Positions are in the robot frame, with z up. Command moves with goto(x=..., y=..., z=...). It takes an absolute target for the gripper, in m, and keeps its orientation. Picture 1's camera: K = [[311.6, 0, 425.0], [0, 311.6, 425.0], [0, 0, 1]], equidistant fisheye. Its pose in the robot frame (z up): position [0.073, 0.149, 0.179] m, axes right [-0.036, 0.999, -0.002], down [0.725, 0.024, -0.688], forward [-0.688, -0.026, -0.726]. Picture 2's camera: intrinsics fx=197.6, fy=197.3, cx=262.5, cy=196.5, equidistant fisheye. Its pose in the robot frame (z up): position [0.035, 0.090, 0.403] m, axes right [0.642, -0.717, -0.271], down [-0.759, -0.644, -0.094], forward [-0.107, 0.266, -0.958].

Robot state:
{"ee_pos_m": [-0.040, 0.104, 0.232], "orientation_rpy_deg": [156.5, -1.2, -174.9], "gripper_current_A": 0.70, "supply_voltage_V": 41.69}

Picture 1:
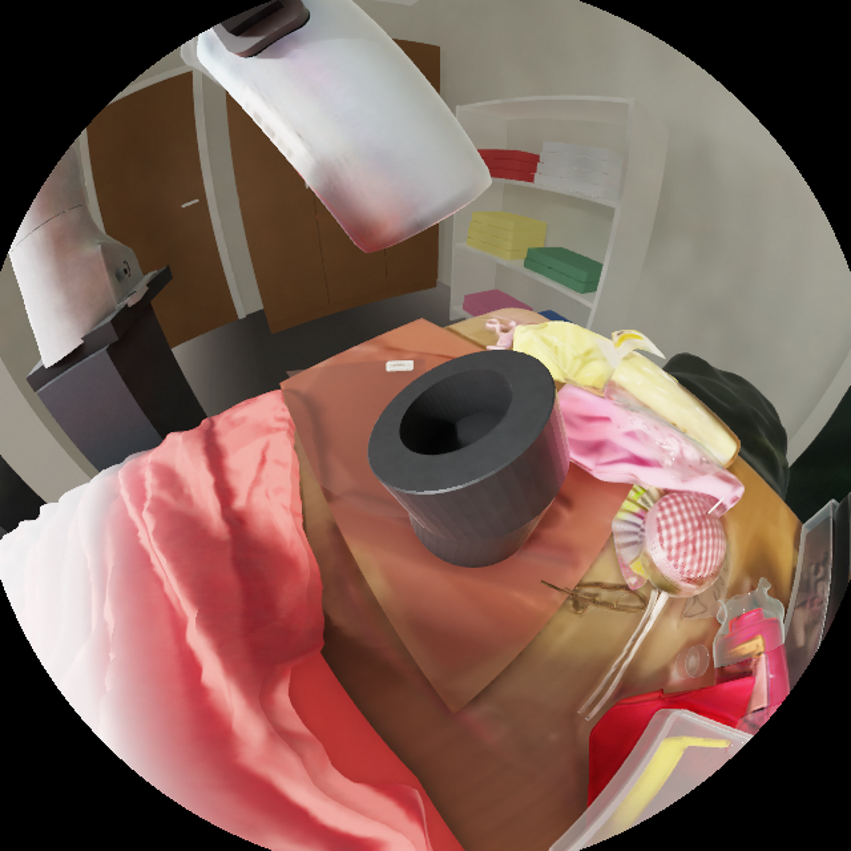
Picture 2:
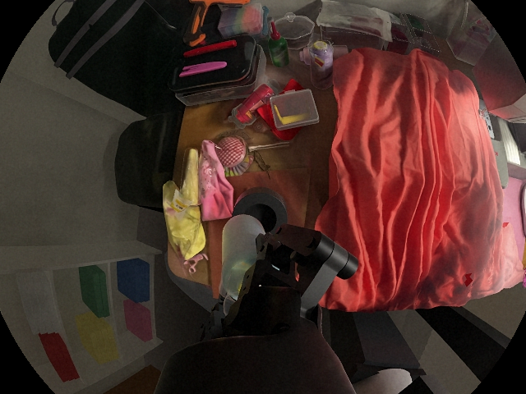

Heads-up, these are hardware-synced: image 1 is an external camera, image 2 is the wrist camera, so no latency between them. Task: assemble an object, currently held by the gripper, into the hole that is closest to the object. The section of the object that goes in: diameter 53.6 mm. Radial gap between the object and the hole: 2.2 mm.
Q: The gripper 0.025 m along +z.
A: goto(x=-0.040, y=0.104, z=0.257)

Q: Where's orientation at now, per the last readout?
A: [156.5, -1.2, -174.9]

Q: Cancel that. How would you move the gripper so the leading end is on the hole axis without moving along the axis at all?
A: goto(x=-0.038, y=0.080, z=0.220)
